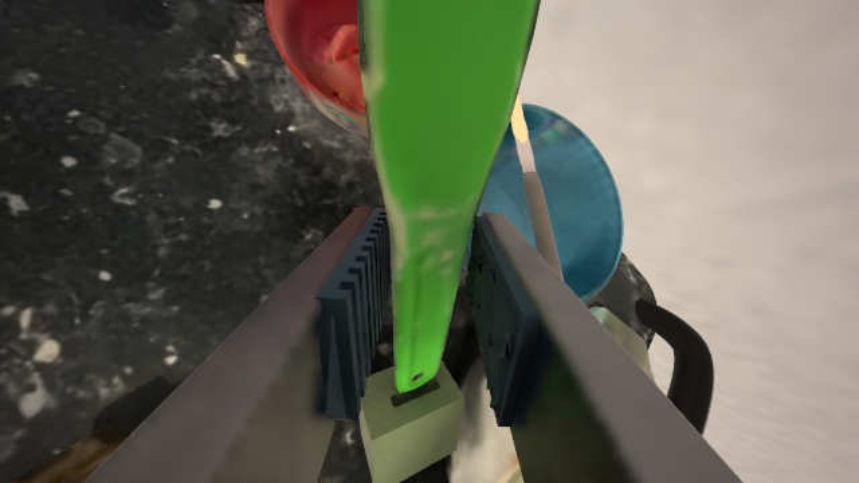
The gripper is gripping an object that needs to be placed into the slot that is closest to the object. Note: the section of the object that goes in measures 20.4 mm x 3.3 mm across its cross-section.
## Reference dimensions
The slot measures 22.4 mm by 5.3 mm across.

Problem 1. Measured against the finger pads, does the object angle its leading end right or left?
Left

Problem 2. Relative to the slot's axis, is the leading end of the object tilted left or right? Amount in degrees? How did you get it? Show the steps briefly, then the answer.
Leading end at (417, 383)
50 mm back along its center line: (424, 319)
If it were straight, that would be at (420, 292)
The difference has a component of 4.2 px right
At about 2.92 px/mm, that's 4.2 / 2.92 = 1.4 mm
Its back end leans asin(1.4 / 50) = 2° that way, so its leading end points left
Final answer: Left, 2°

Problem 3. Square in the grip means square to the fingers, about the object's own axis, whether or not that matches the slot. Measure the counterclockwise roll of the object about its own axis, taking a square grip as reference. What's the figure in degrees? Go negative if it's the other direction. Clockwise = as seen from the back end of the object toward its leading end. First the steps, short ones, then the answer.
Across its leading end, its midline runs from (404, 390) to (428, 378)
Square in the fingers, that would run from (403, 383) to (430, 384)
So it's rolled about 29° counterclockwise
Final answer: 29

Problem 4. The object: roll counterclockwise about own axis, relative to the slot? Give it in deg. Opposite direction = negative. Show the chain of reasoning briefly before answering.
Across its leading end, its midline runs from (404, 390) to (428, 378)
Matched to the slot, that would run from (404, 389) to (429, 378)
So it's rolled about 2° counterclockwise
Final answer: 2

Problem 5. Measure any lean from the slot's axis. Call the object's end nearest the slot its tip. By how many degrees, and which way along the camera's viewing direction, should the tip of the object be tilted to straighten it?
14° toward the camera

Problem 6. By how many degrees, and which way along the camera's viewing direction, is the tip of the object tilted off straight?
14° away from the camera

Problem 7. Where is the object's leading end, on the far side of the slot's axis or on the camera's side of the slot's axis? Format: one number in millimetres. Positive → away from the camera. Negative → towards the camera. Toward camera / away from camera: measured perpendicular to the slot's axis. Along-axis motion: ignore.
2.0

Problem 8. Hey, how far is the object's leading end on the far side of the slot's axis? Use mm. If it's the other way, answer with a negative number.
2.0
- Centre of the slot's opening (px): (415, 392)
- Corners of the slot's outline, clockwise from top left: (389, 396), (435, 377), (441, 387), (393, 408)
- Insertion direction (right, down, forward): [-0.05, 0.90, 0.44]
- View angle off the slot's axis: 34°
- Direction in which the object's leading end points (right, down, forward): [-0.08, 0.76, 0.64]
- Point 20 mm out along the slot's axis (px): (417, 360)
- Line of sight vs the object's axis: 22°
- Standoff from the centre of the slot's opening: 2.7 mm
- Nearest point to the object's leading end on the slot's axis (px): (416, 388)
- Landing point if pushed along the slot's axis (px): (416, 388)
